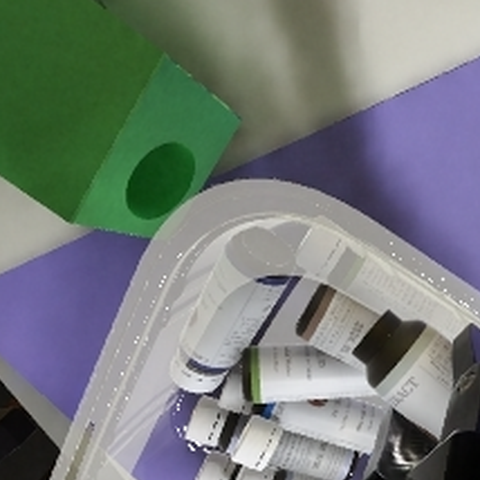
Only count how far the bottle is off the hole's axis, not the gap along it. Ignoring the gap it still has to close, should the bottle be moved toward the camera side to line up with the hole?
No
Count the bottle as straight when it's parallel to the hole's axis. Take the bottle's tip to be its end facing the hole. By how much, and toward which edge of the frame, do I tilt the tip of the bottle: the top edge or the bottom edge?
4° toward the bottom edge
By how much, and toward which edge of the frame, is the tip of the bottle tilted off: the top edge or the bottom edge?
4° toward the top edge
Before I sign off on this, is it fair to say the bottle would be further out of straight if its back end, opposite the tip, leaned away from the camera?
Yes
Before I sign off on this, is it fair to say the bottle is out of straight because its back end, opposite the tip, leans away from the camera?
Yes
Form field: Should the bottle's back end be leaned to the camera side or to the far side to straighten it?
The back end should be leaned 3° to the camera side.
